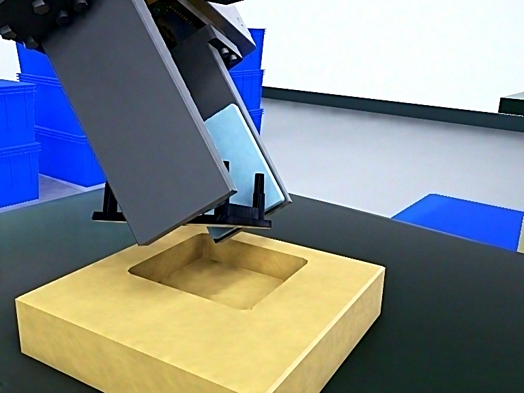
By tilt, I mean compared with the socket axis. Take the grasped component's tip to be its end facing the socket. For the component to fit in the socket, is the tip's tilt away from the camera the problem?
No

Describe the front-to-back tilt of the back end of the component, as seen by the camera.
Leaning away from the camera

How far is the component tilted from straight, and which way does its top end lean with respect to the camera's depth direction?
21 degrees, top end away from the camera

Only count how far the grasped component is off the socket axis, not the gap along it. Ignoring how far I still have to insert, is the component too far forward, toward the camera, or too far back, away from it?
It's too far forward.

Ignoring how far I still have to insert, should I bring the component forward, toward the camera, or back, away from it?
I should bring it back.

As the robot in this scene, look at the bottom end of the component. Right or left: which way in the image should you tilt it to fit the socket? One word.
right

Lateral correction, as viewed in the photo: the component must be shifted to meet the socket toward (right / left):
Right

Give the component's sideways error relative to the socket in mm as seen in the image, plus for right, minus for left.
-11 mm

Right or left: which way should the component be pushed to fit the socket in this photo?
It should be pushed to the right.
